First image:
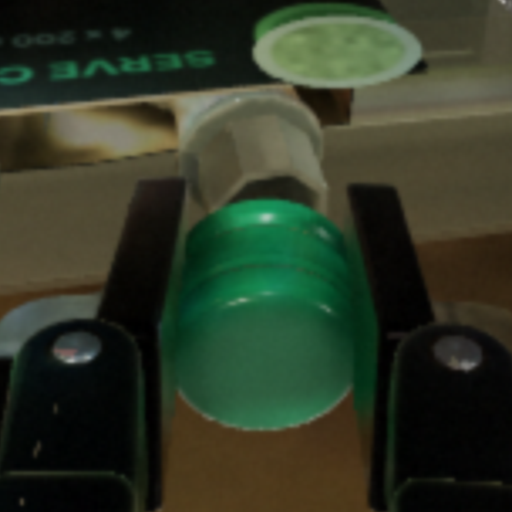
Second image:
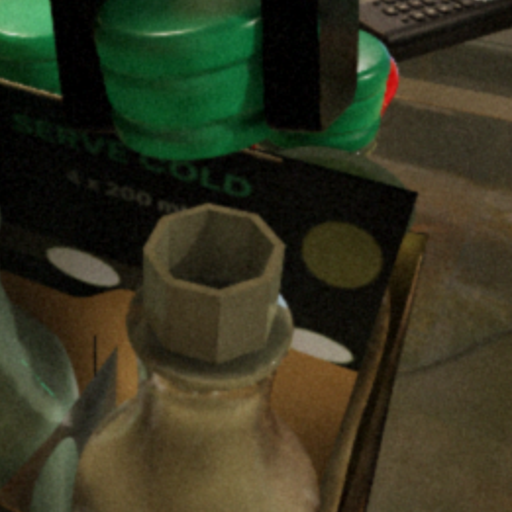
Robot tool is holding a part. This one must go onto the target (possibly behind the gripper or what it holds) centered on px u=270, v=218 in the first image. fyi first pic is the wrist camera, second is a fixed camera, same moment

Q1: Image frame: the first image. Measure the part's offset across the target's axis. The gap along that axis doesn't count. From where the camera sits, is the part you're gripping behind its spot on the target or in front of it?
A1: In front
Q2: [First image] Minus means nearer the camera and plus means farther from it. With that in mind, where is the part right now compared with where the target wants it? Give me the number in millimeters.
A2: -8 mm
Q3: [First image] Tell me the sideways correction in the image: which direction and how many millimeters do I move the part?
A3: Right, 3 mm
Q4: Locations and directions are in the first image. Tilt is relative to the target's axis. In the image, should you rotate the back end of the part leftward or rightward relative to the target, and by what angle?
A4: Rightward, 12°
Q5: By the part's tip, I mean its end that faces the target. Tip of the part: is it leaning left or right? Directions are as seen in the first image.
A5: Right.
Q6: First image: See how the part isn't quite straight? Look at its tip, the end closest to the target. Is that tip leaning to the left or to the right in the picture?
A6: Right
